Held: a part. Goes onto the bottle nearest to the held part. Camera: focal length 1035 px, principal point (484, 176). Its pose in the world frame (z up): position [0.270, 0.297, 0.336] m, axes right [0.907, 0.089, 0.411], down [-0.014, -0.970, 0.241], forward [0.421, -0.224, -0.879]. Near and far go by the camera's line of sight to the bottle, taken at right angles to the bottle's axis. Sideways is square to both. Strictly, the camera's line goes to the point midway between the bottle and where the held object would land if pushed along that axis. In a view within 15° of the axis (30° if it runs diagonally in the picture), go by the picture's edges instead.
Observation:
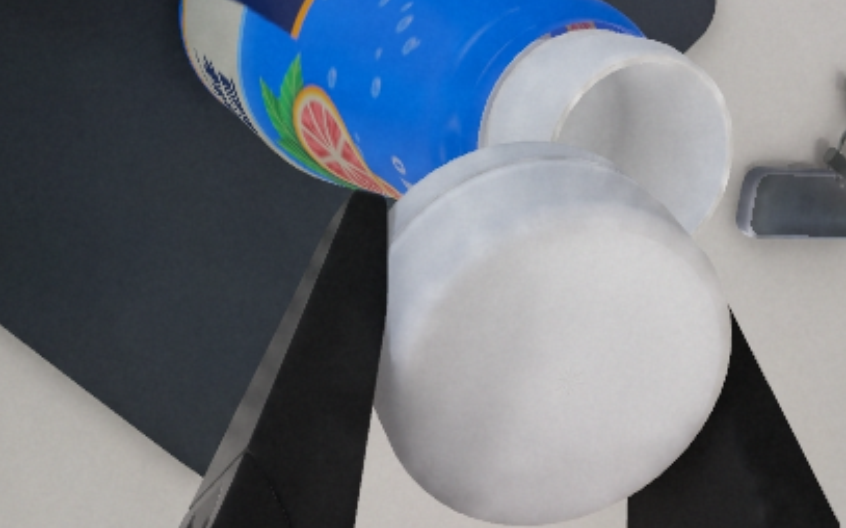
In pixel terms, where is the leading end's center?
(512, 293)
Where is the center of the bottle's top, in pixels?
(640, 162)
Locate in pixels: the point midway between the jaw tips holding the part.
(508, 243)
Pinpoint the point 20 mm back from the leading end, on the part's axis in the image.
(568, 379)
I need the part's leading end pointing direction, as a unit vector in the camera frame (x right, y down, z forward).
[-0.27, -0.36, 0.89]
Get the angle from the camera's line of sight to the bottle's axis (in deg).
36°
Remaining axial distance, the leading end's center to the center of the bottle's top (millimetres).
14.3 mm
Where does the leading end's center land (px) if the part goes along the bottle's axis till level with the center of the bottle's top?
(466, 257)
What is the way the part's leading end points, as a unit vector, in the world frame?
[0.14, 0.12, -0.98]
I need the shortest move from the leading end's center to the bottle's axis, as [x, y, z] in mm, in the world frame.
[26.1, 13.0, 0.0]
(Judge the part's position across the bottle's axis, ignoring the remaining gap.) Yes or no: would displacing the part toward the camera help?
No
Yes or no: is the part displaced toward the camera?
Yes
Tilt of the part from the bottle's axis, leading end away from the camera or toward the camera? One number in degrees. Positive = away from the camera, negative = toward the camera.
4
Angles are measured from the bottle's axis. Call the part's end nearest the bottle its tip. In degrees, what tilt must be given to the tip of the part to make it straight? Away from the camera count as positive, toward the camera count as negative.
-4°
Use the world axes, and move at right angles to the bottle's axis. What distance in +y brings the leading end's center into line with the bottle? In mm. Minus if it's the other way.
13.0
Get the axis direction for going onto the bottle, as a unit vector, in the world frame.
[0.00, 0.00, -1.00]
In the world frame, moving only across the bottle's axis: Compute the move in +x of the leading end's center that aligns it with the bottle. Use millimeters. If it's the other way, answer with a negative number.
26.1
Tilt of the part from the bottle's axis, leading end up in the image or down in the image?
up
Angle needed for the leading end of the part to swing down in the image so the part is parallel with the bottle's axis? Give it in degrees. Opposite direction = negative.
10
